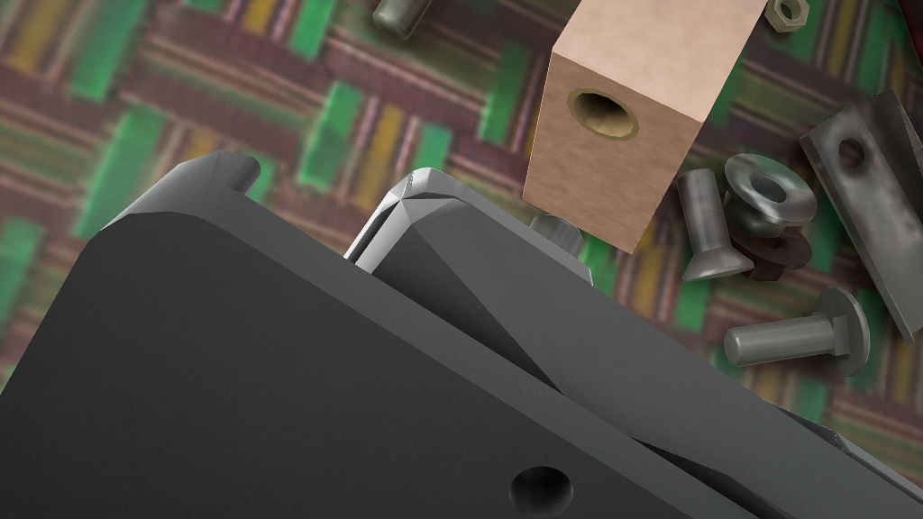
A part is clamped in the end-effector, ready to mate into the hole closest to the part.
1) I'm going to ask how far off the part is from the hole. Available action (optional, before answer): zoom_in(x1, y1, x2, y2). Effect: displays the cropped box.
zoom_in(430, 0, 740, 310)
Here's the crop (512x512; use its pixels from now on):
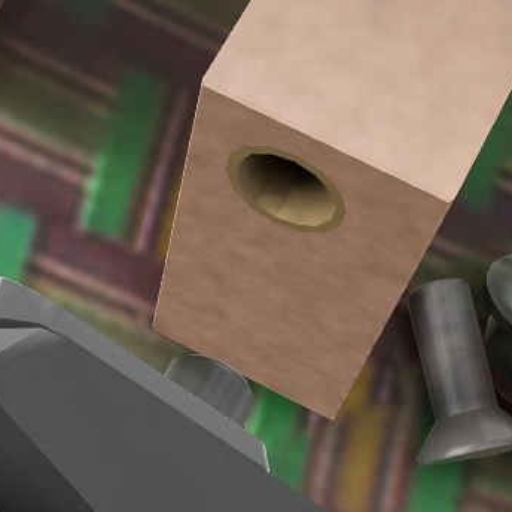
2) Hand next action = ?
Shift the part 4 mm to the left and 7 mm away from the viewer. Then guide it straight in.
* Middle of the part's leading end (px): [217, 375]
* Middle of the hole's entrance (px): [285, 190]
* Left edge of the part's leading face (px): [176, 352]
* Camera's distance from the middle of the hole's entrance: 18.5 cm
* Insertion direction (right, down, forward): [0.49, -0.81, 0.32]
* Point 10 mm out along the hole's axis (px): [248, 253]
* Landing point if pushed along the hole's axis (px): [329, 176]
